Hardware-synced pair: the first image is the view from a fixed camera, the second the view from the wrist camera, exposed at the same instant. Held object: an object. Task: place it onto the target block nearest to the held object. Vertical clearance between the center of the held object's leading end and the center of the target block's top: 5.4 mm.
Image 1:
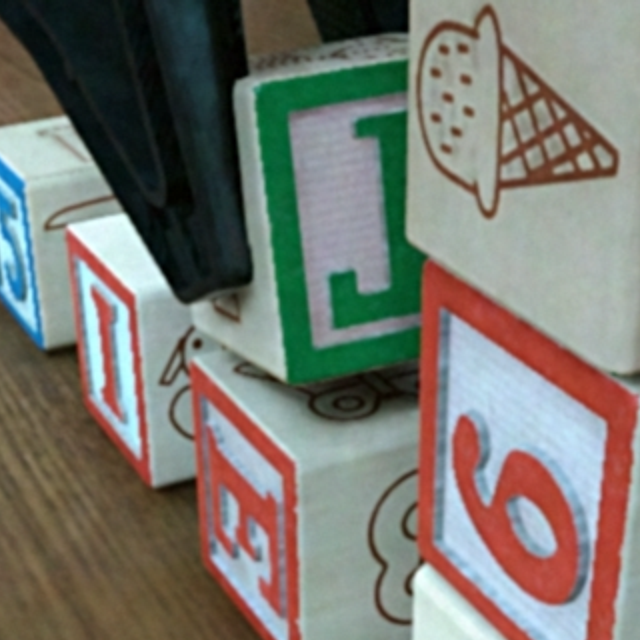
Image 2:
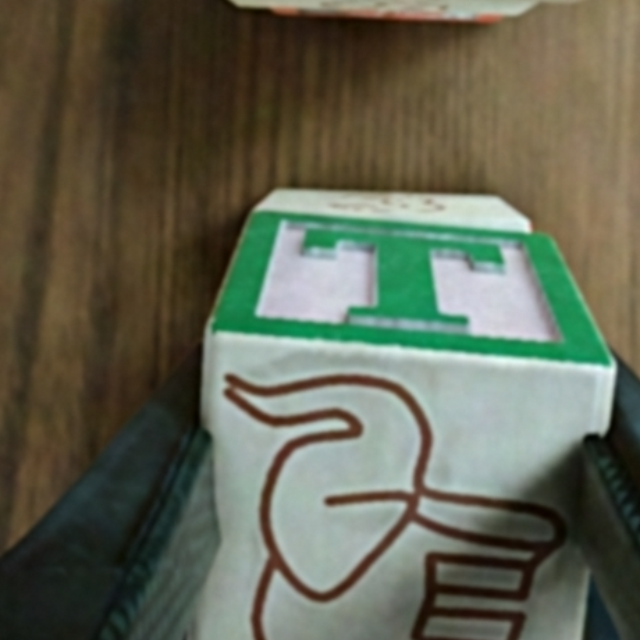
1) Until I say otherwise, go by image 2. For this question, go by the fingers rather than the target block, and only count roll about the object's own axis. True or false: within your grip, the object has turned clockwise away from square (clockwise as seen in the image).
True

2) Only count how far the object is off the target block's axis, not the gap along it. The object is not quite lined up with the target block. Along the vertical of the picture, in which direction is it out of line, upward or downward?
Upward

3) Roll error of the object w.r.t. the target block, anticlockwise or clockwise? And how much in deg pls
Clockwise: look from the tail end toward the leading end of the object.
3° clockwise

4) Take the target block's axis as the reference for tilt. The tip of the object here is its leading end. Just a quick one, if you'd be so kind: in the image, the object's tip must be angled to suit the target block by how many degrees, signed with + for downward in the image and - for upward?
+11°

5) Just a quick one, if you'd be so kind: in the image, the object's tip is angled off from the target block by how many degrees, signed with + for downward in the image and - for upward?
-11°

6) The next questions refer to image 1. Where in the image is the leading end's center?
(359, 333)

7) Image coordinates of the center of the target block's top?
(357, 374)

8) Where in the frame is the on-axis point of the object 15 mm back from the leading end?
(346, 197)

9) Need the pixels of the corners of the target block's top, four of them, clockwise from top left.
(185, 353), (410, 301), (544, 396), (293, 462)

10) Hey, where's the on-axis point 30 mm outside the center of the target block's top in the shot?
(357, 109)

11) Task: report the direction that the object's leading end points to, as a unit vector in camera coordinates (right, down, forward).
[0.13, 0.91, 0.39]

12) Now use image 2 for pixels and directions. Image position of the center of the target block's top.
(385, 358)

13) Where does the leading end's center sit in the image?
(388, 362)

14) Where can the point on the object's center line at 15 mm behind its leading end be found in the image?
(390, 438)

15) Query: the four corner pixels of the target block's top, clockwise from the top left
(246, 211), (534, 221), (527, 509), (236, 496)

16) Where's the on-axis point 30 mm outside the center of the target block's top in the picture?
(391, 450)

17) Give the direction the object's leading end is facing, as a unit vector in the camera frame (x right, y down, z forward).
[0.03, -0.16, 0.99]

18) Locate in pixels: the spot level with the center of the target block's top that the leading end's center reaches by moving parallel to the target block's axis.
(387, 350)

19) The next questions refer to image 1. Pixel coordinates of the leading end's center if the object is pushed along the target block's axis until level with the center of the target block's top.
(360, 377)

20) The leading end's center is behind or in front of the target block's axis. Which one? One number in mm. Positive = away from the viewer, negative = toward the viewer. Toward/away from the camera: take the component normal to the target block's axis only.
-1

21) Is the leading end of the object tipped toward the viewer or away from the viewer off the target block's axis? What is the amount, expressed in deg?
10° toward

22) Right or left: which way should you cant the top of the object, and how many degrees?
Right, 5 degrees

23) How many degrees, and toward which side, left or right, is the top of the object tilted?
5 degrees, left
